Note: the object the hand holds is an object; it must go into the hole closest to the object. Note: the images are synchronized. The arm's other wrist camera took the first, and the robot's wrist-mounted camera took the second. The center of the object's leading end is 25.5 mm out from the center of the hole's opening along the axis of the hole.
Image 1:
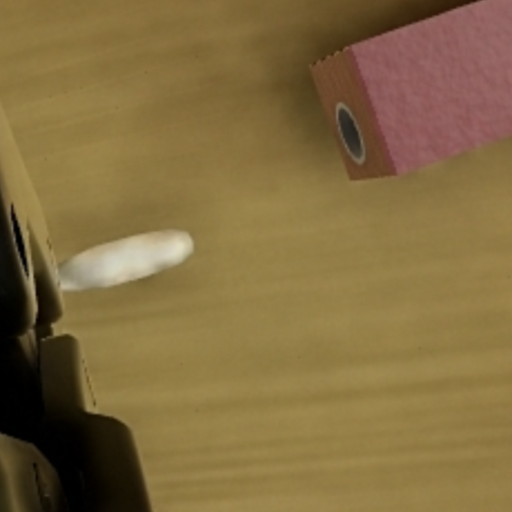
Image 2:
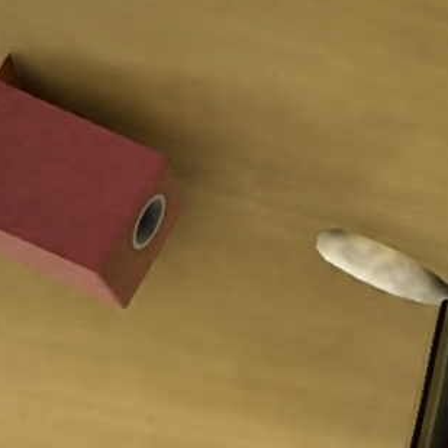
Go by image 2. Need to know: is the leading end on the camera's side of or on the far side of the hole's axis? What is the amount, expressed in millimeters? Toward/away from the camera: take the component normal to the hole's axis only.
5.0 mm to the camera's side
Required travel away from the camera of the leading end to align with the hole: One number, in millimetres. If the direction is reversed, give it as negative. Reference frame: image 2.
+5.0
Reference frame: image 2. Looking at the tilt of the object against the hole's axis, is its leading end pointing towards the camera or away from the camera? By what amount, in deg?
4 degrees towards
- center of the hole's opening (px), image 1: [350, 133]
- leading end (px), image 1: [192, 241]
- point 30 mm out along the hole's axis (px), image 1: [153, 202]
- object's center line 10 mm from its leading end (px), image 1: [127, 259]
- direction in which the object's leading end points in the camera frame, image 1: [0.96, -0.27, 0.05]
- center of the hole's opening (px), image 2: [149, 221]
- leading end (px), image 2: [317, 237]
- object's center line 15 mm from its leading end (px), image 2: [408, 278]
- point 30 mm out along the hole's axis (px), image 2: [325, 300]
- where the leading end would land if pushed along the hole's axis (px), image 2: [161, 166]
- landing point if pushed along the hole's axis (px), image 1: [354, 183]
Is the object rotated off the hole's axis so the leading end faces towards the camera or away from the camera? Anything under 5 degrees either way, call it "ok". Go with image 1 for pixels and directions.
ok
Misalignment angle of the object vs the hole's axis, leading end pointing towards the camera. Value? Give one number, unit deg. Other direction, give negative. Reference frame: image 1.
+1
